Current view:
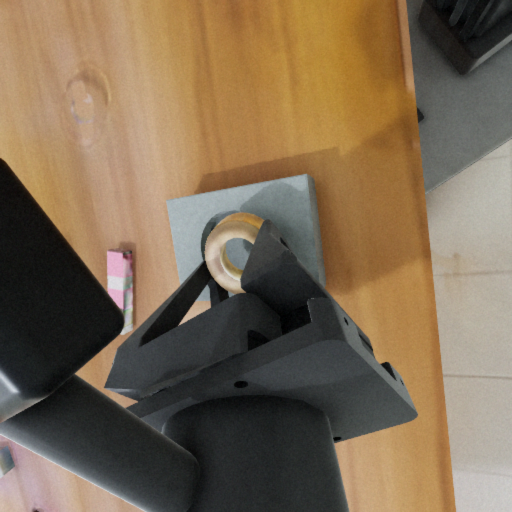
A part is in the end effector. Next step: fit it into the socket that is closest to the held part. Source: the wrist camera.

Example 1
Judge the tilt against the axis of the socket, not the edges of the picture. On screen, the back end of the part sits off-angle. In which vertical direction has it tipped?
Down
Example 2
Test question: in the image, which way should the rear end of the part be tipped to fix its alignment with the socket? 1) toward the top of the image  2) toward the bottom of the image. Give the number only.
1
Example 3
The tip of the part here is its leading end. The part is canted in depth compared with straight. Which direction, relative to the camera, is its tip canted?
Away from the camera
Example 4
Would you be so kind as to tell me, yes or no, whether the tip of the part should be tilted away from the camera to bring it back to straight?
No
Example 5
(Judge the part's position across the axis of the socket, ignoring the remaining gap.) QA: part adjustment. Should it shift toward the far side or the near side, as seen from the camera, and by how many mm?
Far side, 13.1 mm
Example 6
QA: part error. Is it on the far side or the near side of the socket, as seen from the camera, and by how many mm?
Near side, 13.1 mm
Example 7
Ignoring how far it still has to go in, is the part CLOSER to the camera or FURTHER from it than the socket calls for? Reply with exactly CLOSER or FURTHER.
CLOSER
